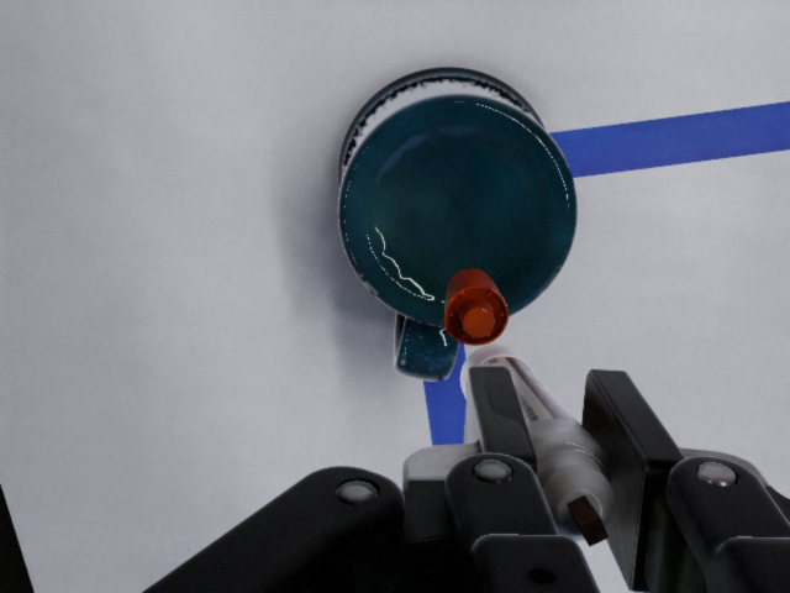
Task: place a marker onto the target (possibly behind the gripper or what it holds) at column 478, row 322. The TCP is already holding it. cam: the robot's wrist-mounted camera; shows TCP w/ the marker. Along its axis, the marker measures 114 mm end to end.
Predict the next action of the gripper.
Tilt the marker's tail end 4° left and 12° farther from the camera, pivoting on its leading end. Move the marker 6 mm closer to the camera. Then slide it straight on.
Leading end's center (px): [494, 378]
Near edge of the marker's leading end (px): [485, 345]
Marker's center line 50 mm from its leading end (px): [524, 424]
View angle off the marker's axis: 13°
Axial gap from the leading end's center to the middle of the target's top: 25 mm
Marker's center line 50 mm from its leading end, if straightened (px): [519, 474]
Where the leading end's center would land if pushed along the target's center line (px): [485, 343]
